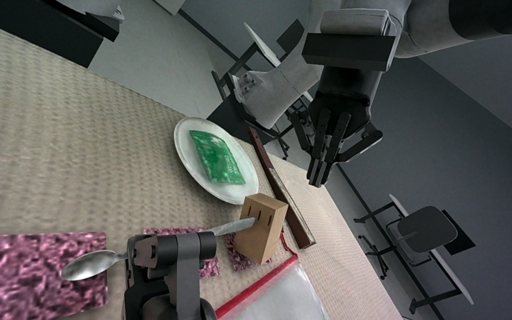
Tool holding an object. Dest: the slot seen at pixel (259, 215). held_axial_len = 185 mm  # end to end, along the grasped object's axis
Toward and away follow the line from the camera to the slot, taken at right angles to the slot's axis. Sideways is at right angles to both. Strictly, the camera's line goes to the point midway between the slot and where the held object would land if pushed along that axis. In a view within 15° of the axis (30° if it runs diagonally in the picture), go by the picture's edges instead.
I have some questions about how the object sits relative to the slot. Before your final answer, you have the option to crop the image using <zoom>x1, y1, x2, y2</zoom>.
<zoom>200, 170, 300, 270</zoom>
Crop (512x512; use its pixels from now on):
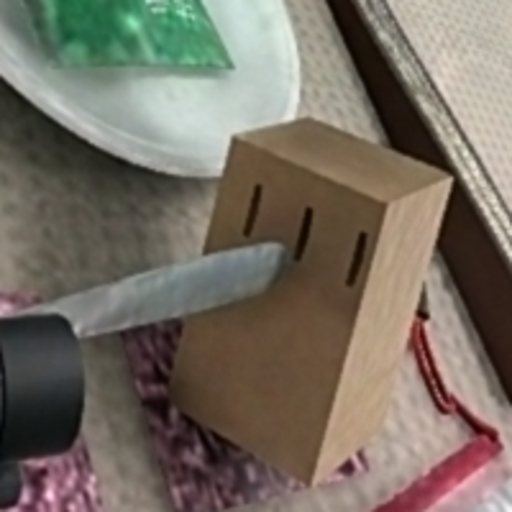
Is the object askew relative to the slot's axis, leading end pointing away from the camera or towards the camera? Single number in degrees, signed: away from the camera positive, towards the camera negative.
-8
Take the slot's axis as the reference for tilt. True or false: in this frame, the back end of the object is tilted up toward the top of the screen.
True
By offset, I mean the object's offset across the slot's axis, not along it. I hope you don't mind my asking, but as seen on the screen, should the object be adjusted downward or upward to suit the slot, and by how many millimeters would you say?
Upward, 4.4 mm
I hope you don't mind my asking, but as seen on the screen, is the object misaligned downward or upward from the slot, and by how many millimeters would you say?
Downward, 4.4 mm
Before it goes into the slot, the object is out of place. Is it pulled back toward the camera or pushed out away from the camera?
Pushed out
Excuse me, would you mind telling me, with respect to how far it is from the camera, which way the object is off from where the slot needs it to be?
Too far from the camera
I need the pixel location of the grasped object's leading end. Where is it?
(287, 262)
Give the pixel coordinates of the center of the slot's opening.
(304, 234)
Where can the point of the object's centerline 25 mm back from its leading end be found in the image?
(216, 280)
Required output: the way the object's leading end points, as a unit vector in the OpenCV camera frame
[0.64, 0.05, 0.77]
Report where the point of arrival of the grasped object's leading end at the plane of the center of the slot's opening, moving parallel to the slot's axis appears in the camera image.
(295, 258)
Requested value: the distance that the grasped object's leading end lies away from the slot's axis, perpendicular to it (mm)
6.6
